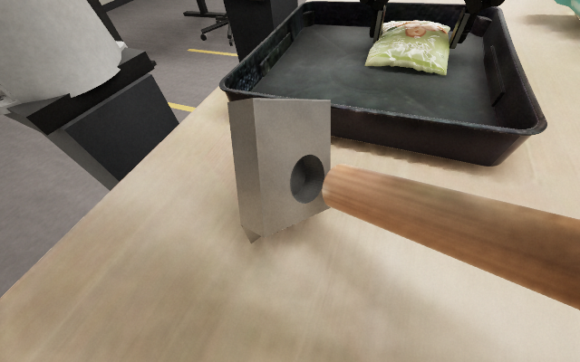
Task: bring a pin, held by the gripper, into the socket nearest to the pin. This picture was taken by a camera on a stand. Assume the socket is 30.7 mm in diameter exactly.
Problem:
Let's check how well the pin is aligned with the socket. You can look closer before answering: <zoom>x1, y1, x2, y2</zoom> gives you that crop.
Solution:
<zoom>230, 50, 540, 360</zoom>
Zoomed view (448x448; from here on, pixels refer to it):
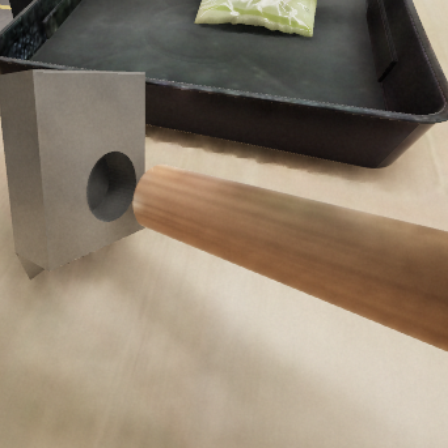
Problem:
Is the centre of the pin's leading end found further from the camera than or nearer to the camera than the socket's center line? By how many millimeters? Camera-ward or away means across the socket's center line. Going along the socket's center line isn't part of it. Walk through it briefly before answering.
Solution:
Leading end at (151, 194), socket at (113, 187)
Gap along the axis ≈ 14.1 mm
Pushed straight in, it lands at (125, 189)
Its miss has a component of 13.1 px further from the camera
Scale that way ≈ 1.5 px/mm
Offset = 13.1 / 1.5 = 8.7 mm
Answer: 8.7 mm further
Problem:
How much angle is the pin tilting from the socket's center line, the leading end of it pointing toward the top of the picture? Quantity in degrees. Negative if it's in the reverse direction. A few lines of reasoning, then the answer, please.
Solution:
Leading end at (151, 194)
50 mm back along its center line: (280, 236)
If it were straight, that would be at (283, 223)
The difference has a component of 13.5 px toward the bottom of the picture
At about 3.21 px/mm, that's 13.5 / 3.21 = 4.2 mm
Its back end leans asin(4.2 / 50) = 5° that way, so its leading end points toward the top of the picture
Answer: +5
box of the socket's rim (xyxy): [86, 151, 136, 221]
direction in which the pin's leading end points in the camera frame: [-0.67, -0.25, 0.70]
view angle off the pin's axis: 56°
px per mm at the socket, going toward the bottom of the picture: 2.3
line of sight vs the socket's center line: 48°
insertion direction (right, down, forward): [-0.67, -0.16, 0.72]
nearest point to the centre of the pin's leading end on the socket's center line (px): (139, 192)
